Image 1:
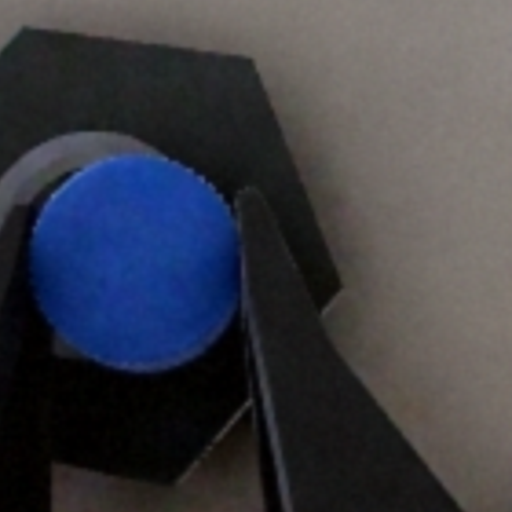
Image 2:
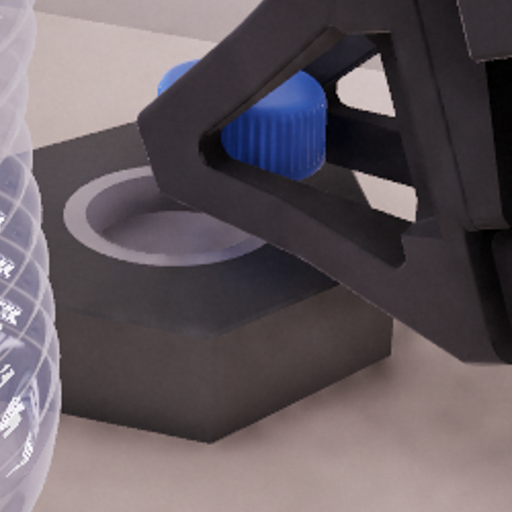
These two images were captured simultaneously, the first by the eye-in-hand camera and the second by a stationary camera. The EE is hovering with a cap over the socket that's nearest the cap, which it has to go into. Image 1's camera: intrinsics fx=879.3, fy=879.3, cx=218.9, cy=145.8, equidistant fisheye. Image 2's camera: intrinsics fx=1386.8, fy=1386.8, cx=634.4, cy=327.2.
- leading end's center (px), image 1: x=142, y=270
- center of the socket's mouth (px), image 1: x=88, y=243
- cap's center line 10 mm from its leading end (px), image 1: x=135, y=259
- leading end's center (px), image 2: x=241, y=152
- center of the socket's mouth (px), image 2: x=175, y=212
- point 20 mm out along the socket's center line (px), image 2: x=173, y=110
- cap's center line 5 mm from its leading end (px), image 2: x=242, y=126
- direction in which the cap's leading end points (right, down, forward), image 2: [-0.17, 0.86, 0.48]
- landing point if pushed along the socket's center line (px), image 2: x=241, y=203
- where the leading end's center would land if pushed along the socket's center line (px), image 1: x=152, y=279
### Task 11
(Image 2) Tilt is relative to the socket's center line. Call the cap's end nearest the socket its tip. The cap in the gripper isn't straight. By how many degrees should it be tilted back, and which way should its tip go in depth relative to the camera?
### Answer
3°, tip away from the camera
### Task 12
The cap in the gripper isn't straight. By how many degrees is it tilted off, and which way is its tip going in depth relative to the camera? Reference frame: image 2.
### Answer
3°, tip toward the camera
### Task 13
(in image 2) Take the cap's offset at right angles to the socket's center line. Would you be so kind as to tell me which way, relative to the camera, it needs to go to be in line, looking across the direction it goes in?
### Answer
Toward the camera
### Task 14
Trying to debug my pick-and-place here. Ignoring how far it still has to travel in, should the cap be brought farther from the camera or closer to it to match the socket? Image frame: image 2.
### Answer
Closer
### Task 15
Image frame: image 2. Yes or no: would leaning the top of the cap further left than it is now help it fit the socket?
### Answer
yes
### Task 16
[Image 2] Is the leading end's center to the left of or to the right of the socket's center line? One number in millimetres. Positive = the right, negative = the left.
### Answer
11
